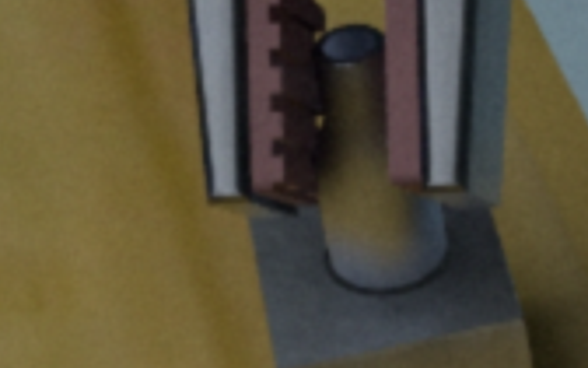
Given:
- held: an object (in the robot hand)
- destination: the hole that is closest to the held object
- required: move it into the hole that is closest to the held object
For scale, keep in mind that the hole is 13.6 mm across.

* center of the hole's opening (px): (390, 251)
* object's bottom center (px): (389, 253)
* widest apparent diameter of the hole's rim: 136 px
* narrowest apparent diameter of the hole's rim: 85 px
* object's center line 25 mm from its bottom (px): (349, 44)
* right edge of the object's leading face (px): (447, 242)
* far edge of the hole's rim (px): (382, 210)
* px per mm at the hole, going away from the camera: 6.2
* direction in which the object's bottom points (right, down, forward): [0.11, 0.73, 0.68]
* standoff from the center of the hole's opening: 1.1 mm
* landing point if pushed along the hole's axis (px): (390, 262)
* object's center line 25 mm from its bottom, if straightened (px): (348, 49)

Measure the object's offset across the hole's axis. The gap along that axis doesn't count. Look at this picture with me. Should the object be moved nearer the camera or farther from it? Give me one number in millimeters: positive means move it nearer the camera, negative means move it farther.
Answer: -1.7 mm

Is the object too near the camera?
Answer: Yes
